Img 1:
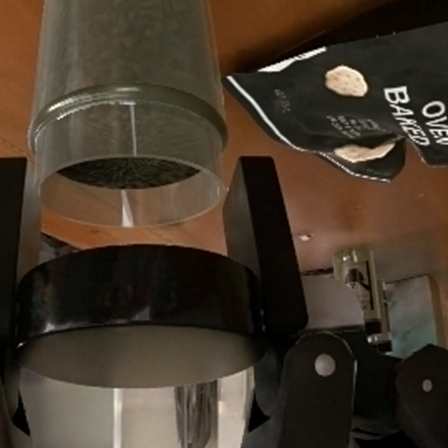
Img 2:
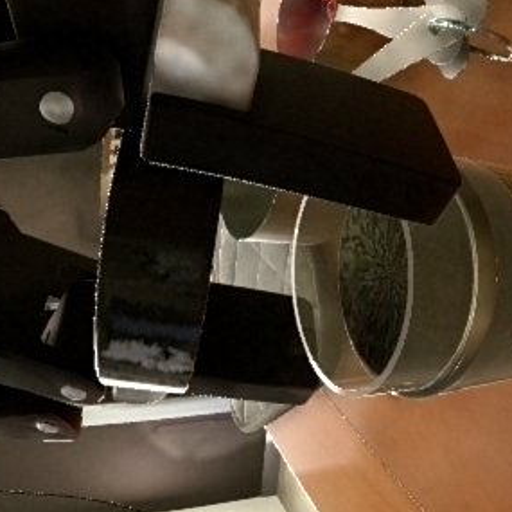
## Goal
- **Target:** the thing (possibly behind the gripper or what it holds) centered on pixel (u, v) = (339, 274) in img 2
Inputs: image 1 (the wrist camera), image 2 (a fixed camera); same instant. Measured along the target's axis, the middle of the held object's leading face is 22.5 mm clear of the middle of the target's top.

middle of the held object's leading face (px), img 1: x=138, y=299
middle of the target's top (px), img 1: x=128, y=197
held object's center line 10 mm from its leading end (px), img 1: x=139, y=351
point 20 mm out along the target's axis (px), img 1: x=128, y=292
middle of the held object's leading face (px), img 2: x=199, y=242
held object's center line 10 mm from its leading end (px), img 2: x=133, y=233
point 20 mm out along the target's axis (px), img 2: x=219, y=277
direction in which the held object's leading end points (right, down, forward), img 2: [0.94, 0.11, 0.33]
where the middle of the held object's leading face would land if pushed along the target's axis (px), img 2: x=332, y=243
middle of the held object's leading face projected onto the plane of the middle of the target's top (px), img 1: x=137, y=187
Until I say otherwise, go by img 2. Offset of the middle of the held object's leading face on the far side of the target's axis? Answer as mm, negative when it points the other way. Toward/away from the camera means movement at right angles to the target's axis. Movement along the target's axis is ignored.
2
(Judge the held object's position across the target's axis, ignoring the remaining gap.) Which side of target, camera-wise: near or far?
Far.
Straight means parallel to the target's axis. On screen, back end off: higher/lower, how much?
Higher, 9°
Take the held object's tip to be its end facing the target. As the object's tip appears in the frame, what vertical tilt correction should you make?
Tip tilted up
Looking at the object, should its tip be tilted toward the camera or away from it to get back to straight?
away
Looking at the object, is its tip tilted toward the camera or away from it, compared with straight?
toward
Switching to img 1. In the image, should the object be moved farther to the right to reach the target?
No
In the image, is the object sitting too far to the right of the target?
Yes
